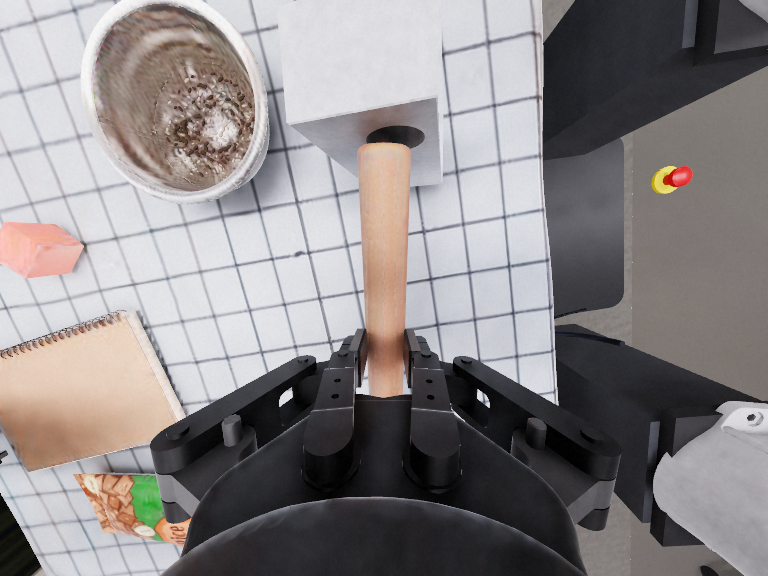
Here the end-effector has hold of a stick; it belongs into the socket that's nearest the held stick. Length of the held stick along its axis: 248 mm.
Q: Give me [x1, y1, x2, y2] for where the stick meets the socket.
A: [180, 70, 430, 320]
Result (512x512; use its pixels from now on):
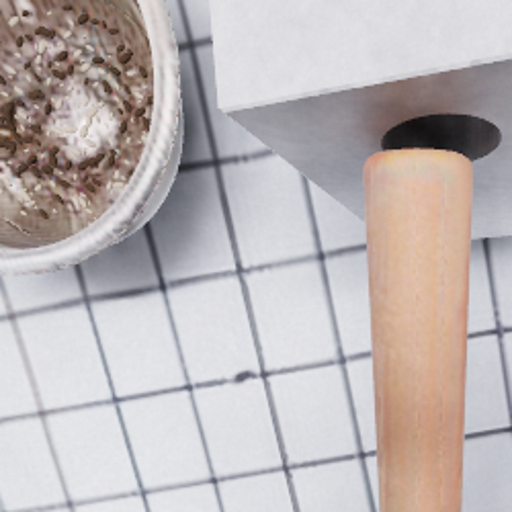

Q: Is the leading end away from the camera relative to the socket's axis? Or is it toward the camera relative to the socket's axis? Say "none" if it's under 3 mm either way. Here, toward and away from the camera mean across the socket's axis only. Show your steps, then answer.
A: Leading end at [417, 155], socket at [440, 143]
Gap along the axis ≈ 4.5 mm
Pushed straight in, it lands at [416, 134]
Its miss has a component of 9.6 px toward the camera
Scale that way ≈ 1.93 px/mm
Offset = 9.6 / 1.93 = 5.0 mm
Answer: Toward

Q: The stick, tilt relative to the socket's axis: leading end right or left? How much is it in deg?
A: Right, 1°

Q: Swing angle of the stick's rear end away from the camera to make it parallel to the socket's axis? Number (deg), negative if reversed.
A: -13

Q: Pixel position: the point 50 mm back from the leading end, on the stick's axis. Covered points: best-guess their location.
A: [418, 357]

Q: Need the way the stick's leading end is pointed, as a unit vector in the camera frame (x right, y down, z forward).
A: [-0.01, -0.92, -0.39]

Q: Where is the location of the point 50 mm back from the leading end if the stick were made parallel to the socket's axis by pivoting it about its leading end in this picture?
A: [421, 362]
